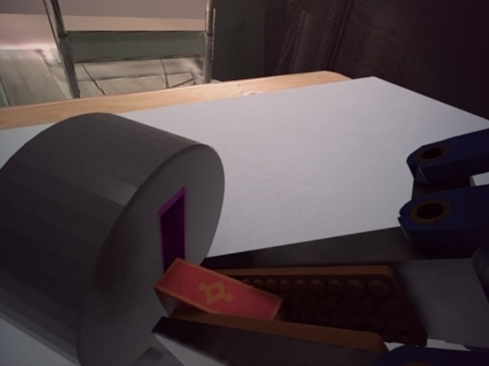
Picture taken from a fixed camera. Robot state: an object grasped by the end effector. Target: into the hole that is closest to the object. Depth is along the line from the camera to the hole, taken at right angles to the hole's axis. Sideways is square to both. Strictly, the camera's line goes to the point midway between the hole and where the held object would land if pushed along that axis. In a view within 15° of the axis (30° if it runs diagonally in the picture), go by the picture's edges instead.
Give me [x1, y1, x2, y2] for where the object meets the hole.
[50, 76, 340, 366]
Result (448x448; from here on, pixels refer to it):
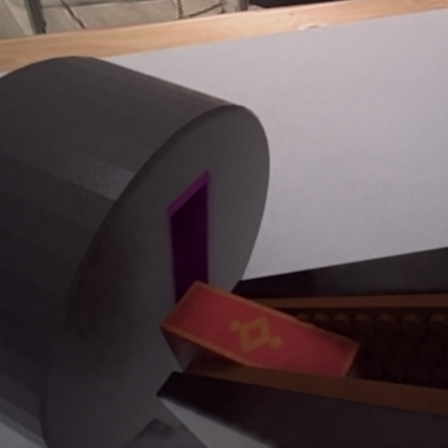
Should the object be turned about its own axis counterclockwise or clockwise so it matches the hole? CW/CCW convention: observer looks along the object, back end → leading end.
Clockwise
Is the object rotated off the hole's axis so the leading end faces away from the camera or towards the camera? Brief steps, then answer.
If it were straight, the object would be seen about 75° from end-on
It's seen about 61° from end-on
Its back end leans 75 - 61 = 14° towards the camera, so its leading end points away from the camera
So: Away
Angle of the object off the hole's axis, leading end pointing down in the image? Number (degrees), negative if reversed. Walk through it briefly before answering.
Leading end at (208, 368)
10 mm back along its center line: (250, 388)
If it were straight, that would be at (252, 390)
The difference has a component of 2.1 px up in the image
At about 5.77 px/mm, that's 2.1 / 5.77 = 0.4 mm
Its back end leans asin(0.4 / 10) = 2° that way, so its leading end points down in the image
So: 2
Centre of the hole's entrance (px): (192, 274)
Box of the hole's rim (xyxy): [170, 181, 207, 352]
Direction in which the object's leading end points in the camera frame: [-0.88, -0.18, 0.44]
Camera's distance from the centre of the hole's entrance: 10.5 cm
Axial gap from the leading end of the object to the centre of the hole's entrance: 12.4 mm
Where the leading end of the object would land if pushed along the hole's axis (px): (157, 341)
